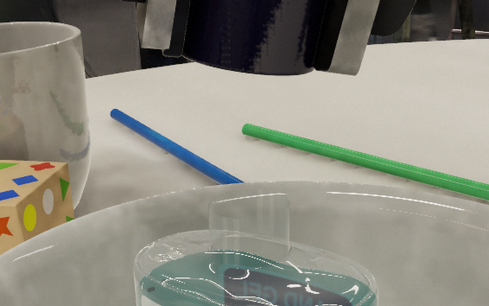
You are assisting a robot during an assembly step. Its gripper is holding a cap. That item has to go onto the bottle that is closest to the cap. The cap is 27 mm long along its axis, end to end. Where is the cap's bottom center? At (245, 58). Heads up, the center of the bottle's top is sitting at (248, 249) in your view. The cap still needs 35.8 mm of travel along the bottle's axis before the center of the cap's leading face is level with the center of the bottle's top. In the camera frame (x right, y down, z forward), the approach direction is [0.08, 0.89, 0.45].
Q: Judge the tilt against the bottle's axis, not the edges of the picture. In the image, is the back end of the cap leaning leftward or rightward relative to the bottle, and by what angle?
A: Rightward, 11°
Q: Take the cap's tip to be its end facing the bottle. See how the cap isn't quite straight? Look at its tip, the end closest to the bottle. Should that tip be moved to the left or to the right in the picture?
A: Right
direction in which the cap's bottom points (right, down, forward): [-0.10, 0.88, 0.46]
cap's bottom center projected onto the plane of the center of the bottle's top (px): (248, 248)
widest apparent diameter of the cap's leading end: 140 px
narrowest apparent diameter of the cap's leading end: 27 px
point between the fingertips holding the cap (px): (245, 41)
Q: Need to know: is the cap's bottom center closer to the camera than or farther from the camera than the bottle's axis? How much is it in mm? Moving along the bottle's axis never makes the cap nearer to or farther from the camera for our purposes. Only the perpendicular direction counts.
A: farther, 0.5 mm
